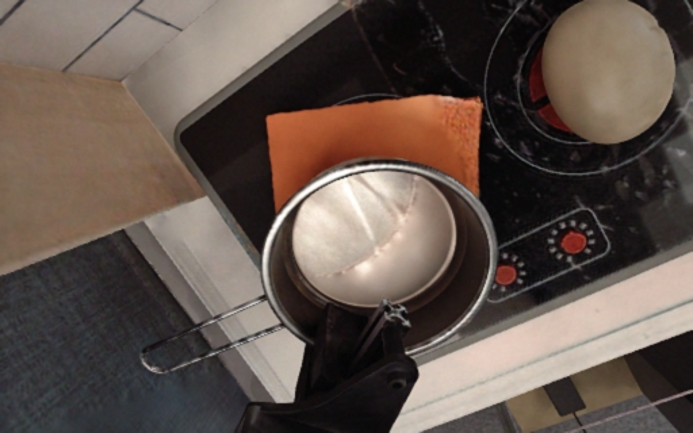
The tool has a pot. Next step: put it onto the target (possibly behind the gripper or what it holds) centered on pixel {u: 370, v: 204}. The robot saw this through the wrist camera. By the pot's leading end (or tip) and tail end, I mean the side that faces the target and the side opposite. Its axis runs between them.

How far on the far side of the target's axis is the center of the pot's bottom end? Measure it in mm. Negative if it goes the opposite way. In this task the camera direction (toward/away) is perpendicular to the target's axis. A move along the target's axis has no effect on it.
+14.2
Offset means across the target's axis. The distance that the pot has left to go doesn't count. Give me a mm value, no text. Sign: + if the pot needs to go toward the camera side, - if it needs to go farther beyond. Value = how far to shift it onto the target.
14.2
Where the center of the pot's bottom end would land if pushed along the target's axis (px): (375, 231)
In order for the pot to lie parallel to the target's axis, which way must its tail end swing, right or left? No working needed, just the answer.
Left
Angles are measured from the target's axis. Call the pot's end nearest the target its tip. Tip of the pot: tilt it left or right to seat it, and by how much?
Right by 11°
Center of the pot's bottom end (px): (373, 241)
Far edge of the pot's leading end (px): (354, 308)
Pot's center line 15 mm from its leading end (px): (376, 257)
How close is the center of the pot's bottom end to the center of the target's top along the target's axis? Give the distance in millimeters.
Hard to tell when looking along the axis: probably 3 to 23 mm. A side view would help.
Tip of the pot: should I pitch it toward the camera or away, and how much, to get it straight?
Away, 8°
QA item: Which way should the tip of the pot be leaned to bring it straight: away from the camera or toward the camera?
The tip should be leaned 8° away from the camera.
